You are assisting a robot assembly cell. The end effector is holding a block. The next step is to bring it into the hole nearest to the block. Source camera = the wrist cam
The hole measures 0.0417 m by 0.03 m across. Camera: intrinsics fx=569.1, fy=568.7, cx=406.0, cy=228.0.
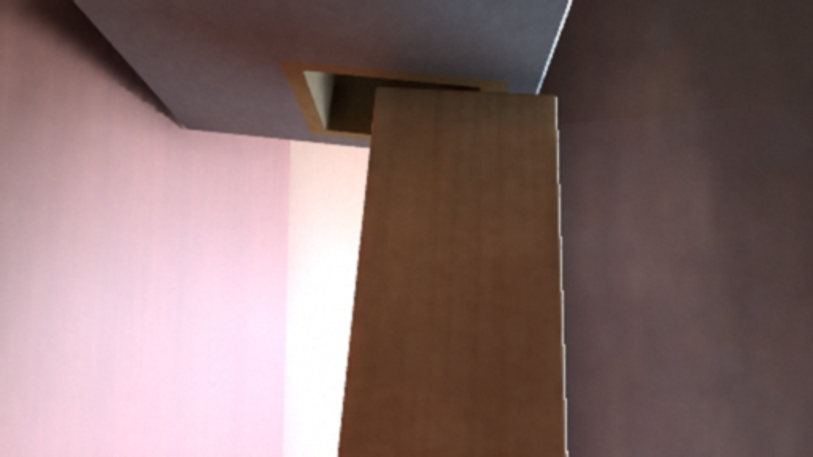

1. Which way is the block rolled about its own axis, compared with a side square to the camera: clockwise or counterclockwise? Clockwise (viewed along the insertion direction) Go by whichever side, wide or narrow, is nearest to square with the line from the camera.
clockwise

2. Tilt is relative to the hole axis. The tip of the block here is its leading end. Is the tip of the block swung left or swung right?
It's swung left.

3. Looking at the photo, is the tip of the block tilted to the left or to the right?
To the left.
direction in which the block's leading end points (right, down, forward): [0.07, -0.93, 0.36]
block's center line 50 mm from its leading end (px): [452, 335]
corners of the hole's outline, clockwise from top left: [302, 70], [486, 87], [475, 145], [325, 130]

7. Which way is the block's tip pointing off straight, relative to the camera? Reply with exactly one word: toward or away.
away
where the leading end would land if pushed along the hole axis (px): [463, 104]
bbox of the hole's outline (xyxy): [302, 70, 486, 145]

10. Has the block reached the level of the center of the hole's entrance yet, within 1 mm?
no

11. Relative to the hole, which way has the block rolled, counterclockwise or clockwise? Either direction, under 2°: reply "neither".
neither
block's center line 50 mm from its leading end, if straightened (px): [437, 336]

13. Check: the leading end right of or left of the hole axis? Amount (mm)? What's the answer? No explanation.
right, 16 mm

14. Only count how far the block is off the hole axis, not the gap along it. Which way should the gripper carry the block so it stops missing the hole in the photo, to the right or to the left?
It should carry it to the left.

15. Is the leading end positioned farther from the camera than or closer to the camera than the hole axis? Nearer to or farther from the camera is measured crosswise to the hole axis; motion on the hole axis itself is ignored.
closer
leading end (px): [461, 122]
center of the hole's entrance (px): [396, 111]
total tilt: 6°
